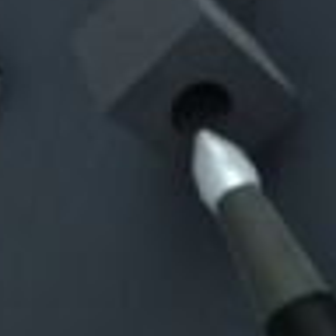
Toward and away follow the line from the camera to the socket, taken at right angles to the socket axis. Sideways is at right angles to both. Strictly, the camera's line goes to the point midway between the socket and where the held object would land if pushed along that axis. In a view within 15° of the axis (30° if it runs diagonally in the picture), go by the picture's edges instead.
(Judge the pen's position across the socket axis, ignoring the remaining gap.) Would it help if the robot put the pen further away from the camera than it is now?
No
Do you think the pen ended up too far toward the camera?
No
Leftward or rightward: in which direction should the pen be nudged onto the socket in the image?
Rightward
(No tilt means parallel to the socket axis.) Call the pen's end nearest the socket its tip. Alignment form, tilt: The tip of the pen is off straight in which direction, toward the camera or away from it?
The tip is off straight by 10° toward the camera.
